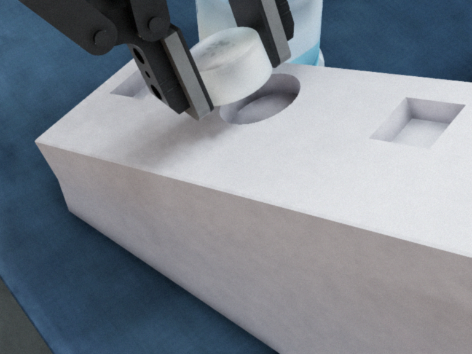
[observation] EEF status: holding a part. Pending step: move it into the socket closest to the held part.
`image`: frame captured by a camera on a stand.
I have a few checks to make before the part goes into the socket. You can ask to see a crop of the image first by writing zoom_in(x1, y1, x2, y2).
zoom_in(160, 10, 380, 230)
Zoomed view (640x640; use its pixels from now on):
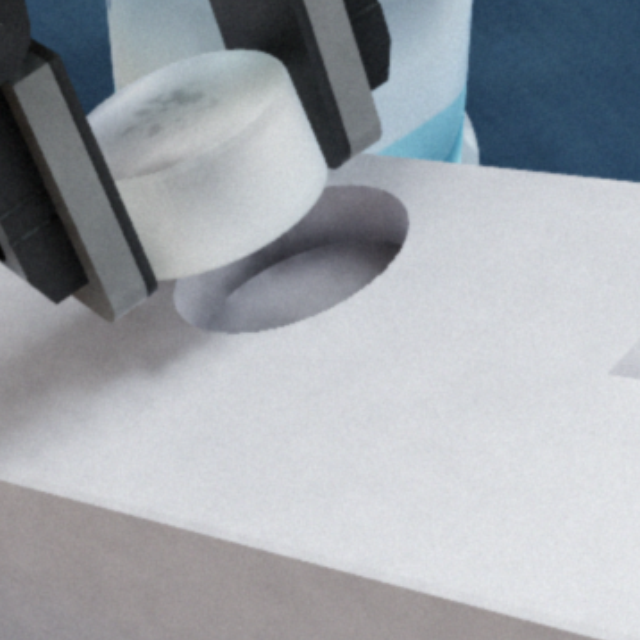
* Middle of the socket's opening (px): (290, 257)
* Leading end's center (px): (217, 211)
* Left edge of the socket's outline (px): (175, 306)
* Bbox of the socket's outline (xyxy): [173, 185, 408, 333]
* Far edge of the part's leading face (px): (198, 165)
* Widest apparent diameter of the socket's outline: 249 px
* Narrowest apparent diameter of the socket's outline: 121 px
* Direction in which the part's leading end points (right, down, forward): [0.37, 0.77, 0.52]
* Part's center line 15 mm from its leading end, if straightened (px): (173, 111)
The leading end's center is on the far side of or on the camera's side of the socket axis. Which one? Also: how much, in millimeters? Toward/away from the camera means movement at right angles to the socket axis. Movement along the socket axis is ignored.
Camera's side, 2.7 mm
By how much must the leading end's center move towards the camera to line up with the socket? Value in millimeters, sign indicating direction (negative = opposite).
-2.7
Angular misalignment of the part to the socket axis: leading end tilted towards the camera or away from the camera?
Towards
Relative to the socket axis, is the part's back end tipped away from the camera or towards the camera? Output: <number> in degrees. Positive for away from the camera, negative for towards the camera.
2
